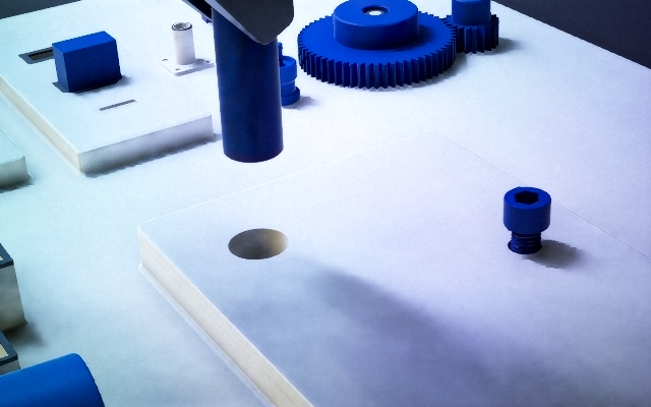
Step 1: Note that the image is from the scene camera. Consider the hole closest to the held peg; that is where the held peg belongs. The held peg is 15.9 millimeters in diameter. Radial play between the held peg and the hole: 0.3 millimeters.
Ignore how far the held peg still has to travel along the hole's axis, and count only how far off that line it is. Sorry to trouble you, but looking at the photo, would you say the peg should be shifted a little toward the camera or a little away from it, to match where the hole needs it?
away
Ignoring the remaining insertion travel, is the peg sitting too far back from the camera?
No.
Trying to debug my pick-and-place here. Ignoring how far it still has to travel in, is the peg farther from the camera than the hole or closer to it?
Closer
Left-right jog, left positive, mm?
0.8 mm
